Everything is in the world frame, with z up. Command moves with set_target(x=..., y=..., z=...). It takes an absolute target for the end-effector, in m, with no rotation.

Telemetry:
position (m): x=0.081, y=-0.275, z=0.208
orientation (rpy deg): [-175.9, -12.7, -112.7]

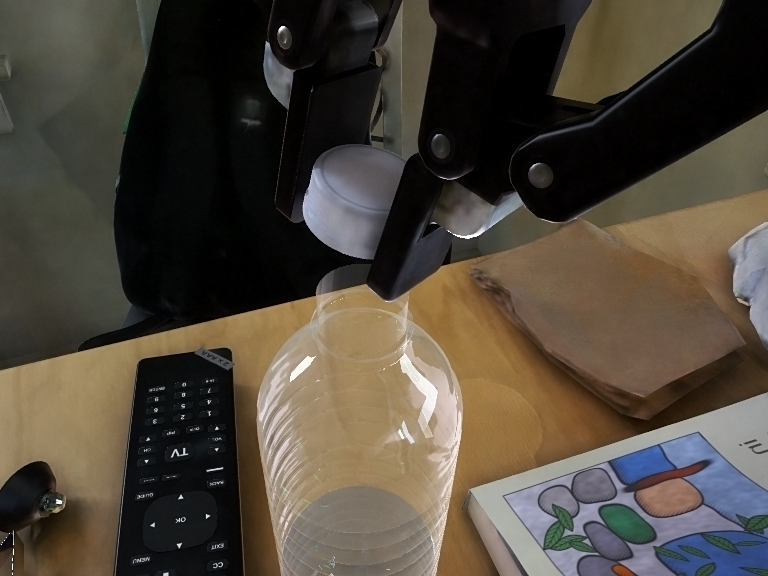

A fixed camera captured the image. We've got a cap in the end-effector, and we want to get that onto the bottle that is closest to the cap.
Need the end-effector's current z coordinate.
0.208 m
